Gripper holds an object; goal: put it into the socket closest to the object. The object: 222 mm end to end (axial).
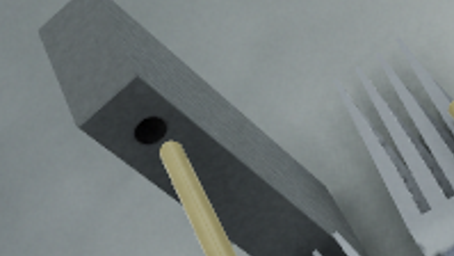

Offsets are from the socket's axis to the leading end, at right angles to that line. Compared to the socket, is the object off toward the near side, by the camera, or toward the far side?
Toward the near side, 5.6 mm.
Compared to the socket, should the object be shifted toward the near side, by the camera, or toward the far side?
Toward the far side, 5.6 mm.
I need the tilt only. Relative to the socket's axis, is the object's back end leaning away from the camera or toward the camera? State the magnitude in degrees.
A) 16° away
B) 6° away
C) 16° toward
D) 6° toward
B
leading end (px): [168, 146]
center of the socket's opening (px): [150, 130]
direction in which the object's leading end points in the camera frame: [-0.37, -0.68, 0.64]
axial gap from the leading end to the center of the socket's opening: 1.22 cm
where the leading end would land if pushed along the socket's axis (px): [148, 105]
